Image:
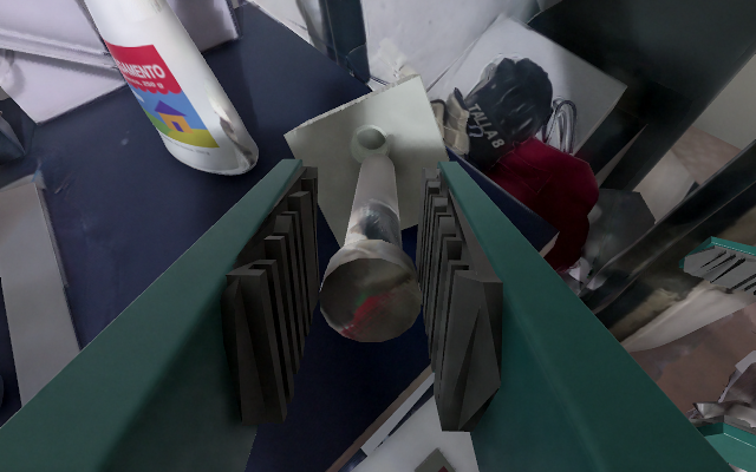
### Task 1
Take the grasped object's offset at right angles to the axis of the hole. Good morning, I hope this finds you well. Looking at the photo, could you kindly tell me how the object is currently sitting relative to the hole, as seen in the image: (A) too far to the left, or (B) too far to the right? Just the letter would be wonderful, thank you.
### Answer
B
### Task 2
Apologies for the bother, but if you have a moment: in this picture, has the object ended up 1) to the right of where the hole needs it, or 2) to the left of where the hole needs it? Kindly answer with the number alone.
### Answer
1
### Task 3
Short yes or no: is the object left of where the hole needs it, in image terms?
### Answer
No
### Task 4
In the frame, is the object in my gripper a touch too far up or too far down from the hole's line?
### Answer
down
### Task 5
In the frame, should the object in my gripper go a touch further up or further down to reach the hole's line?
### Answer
up
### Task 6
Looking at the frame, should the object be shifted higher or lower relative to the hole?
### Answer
Higher
